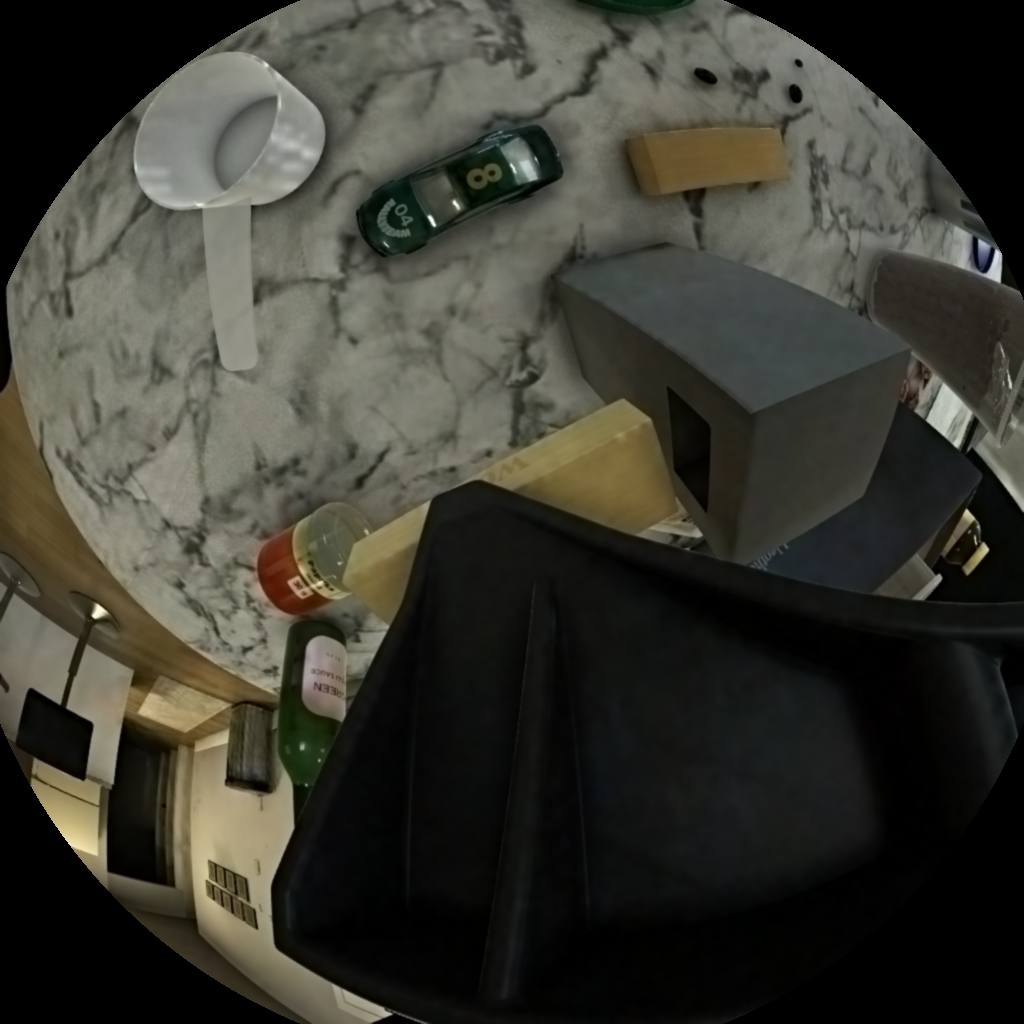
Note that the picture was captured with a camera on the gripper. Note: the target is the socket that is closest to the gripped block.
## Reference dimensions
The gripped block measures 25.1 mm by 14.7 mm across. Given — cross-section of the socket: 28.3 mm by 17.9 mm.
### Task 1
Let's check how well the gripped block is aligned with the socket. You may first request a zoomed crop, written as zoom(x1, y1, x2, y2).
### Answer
zoom(200, 220, 770, 790)
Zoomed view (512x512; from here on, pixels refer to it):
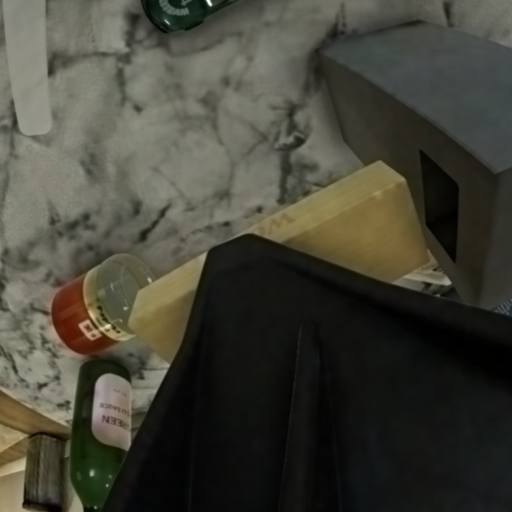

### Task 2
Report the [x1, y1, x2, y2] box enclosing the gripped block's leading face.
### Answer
[379, 158, 431, 262]

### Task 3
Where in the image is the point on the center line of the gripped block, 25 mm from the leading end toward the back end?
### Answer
(318, 256)

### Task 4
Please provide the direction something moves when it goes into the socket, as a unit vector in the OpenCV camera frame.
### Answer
[0.92, -0.38, -0.11]

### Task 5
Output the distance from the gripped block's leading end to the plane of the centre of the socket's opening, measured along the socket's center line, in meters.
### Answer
0.0100

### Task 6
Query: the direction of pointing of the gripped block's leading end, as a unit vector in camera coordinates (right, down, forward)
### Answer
[0.88, -0.45, -0.15]

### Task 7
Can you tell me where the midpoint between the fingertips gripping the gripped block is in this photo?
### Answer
(258, 273)

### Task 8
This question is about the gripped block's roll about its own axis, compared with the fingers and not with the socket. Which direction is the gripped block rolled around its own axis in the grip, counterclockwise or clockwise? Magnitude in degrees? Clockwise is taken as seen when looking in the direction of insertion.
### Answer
12° counterclockwise

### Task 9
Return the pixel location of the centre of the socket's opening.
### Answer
(439, 208)

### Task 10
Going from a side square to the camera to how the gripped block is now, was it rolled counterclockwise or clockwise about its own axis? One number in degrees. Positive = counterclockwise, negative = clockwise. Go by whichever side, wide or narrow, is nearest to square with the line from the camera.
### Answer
-34

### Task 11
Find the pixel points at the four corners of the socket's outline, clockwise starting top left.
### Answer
(419, 147), (458, 184), (455, 264), (425, 224)

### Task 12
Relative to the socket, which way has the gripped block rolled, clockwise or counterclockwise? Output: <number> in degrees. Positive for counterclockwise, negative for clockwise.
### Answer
+13

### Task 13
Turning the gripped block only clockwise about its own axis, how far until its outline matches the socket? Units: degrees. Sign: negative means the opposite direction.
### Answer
+13

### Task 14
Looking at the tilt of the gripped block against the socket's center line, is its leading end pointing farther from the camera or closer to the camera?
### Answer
closer

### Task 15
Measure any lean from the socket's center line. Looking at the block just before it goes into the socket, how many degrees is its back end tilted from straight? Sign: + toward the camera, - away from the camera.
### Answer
-3°

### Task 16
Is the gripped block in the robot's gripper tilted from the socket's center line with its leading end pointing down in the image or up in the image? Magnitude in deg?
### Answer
5° up

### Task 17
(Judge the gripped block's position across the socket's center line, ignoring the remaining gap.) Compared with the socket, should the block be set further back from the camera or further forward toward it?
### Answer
Further back

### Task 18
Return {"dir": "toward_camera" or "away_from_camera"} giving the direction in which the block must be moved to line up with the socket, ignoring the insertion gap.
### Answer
{"dir": "away_from_camera"}

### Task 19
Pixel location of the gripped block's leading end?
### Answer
(407, 210)

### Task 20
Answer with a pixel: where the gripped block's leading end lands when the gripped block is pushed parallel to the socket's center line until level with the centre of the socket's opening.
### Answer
(440, 196)
